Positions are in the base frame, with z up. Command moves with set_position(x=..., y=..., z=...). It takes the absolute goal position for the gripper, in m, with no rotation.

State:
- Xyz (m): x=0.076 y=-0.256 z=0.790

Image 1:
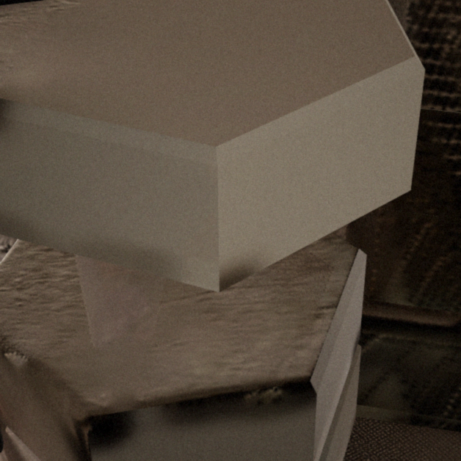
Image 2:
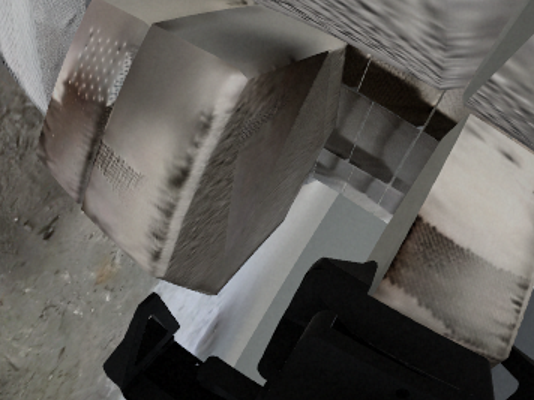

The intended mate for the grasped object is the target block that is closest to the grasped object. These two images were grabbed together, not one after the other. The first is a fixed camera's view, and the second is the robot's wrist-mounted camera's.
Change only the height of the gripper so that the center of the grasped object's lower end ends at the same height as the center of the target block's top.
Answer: set_position(x=0.076, y=-0.256, z=0.698)
